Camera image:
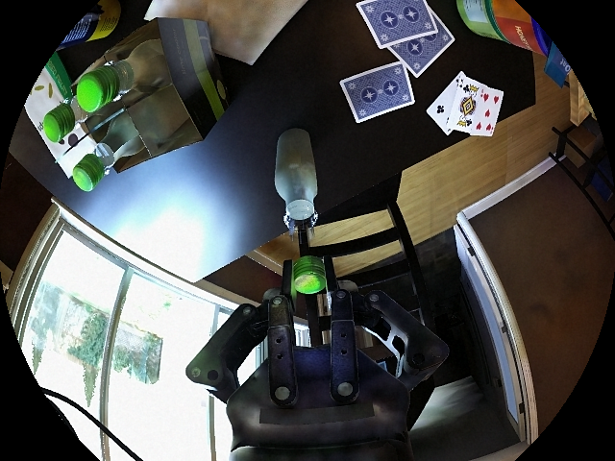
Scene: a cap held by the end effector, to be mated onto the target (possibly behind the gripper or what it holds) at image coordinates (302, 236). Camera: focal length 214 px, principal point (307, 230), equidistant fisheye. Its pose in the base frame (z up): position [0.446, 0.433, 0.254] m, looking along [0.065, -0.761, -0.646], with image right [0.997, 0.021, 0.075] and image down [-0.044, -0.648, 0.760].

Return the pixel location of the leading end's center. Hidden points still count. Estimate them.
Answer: (308, 266)
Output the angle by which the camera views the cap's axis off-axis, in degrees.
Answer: 49
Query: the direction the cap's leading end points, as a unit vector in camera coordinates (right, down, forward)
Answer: [-0.07, -0.62, 0.78]
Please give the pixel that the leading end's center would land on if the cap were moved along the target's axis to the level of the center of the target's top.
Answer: (306, 245)
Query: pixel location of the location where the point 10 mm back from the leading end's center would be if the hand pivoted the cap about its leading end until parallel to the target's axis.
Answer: (309, 278)
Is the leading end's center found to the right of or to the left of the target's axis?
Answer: right
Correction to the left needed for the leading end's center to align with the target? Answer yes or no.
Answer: yes
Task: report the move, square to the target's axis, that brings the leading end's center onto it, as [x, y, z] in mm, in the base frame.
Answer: [-3.7, 12.2, 0.0]
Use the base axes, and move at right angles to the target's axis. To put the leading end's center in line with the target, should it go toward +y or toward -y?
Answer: +y
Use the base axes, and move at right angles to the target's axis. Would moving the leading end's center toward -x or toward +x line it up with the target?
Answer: -x
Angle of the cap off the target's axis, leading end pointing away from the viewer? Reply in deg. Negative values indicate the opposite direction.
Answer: 11
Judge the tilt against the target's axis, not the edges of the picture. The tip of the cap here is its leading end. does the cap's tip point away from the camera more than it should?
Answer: yes
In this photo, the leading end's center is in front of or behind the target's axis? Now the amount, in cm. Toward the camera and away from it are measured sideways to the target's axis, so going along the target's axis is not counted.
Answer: 1.24 cm behind
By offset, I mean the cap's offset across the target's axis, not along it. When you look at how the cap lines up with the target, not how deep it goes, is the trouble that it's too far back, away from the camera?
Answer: Yes
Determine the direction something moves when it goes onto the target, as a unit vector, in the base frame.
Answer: [0.00, 0.00, -1.00]
